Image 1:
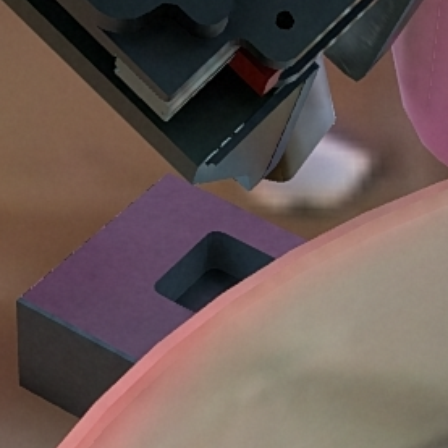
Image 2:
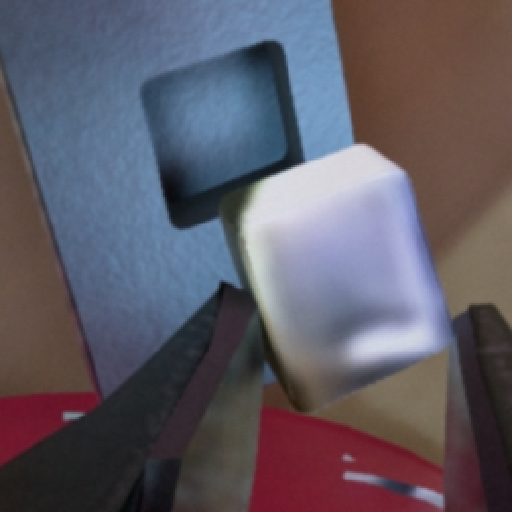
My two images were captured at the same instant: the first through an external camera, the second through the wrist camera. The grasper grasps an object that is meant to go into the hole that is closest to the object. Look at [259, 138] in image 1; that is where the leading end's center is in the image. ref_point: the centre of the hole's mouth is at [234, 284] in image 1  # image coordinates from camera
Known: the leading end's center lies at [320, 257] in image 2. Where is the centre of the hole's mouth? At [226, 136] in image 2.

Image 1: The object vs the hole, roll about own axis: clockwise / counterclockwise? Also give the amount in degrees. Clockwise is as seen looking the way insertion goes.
counterclockwise, 3°

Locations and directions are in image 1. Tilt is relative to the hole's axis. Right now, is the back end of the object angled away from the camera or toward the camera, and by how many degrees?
Away from the camera, 4 degrees

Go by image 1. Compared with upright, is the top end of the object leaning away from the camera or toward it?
away

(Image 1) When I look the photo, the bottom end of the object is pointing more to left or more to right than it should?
right

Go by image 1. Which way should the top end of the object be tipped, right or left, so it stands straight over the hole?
It should be tipped right.

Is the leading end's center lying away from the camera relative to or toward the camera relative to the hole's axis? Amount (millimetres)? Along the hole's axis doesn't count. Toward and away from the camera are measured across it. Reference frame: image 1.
toward, 0.5 mm

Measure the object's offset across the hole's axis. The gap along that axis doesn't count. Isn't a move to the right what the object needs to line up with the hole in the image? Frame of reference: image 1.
No

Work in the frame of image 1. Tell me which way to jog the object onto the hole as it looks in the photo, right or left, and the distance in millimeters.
Left, 2.9 millimeters
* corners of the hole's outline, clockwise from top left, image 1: [146, 288], [214, 228], [321, 281], [255, 344]
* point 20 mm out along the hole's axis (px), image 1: [239, 197]
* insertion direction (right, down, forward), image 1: [-0.06, 0.73, 0.68]
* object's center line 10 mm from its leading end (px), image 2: [341, 279]
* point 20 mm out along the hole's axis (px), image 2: [271, 194]
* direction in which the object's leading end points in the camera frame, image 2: [-0.26, -0.20, 0.94]
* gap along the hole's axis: 33.4 mm
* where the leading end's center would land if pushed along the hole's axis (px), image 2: [238, 152]
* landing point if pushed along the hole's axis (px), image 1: [251, 287]

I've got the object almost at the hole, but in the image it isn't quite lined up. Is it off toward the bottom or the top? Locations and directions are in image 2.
bottom

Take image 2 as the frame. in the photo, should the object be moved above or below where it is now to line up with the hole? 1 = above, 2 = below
1
